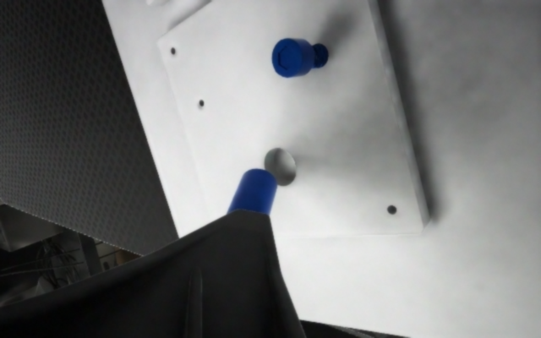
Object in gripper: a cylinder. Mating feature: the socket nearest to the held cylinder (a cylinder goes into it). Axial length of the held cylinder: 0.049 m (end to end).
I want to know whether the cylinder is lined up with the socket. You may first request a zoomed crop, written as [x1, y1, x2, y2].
[200, 100, 330, 230]
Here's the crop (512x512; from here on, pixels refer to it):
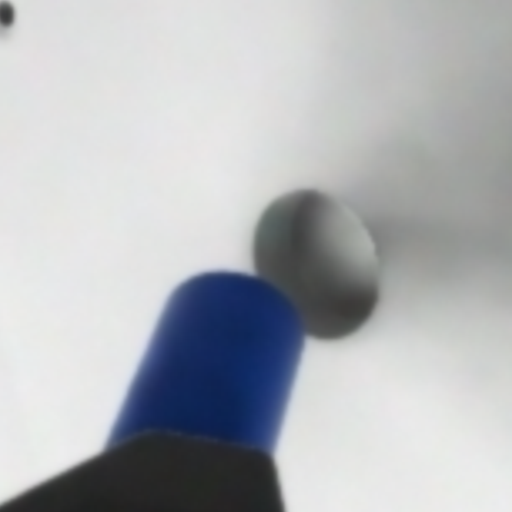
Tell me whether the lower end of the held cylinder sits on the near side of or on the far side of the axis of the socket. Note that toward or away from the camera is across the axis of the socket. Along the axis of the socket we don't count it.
Far side
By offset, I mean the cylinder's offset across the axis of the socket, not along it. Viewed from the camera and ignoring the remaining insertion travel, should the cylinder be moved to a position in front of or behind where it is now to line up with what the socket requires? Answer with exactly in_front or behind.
in_front
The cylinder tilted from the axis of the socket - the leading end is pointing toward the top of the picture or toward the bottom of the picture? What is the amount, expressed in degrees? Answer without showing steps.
Up, 26°
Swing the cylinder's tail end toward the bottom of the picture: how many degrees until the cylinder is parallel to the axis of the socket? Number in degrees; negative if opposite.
-26
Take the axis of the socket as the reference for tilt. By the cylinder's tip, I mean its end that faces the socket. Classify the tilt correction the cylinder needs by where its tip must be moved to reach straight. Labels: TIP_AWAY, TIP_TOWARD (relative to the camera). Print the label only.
TIP_TOWARD
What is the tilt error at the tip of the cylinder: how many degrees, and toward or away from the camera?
16° away from the camera
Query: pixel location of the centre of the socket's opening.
(313, 265)
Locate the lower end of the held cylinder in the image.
(233, 329)
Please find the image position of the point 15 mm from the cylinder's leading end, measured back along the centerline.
(202, 416)
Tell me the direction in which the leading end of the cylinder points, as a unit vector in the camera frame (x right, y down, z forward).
[0.18, -0.55, 0.82]
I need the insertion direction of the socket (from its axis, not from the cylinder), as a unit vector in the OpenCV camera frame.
[0.61, -0.26, 0.75]
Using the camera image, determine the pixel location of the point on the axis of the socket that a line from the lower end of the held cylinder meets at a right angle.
(262, 288)
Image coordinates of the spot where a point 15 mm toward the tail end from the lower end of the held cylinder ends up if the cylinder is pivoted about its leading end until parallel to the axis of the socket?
(138, 372)
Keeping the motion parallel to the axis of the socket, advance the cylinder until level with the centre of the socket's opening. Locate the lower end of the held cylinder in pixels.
(284, 305)
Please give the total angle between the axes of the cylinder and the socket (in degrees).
30°
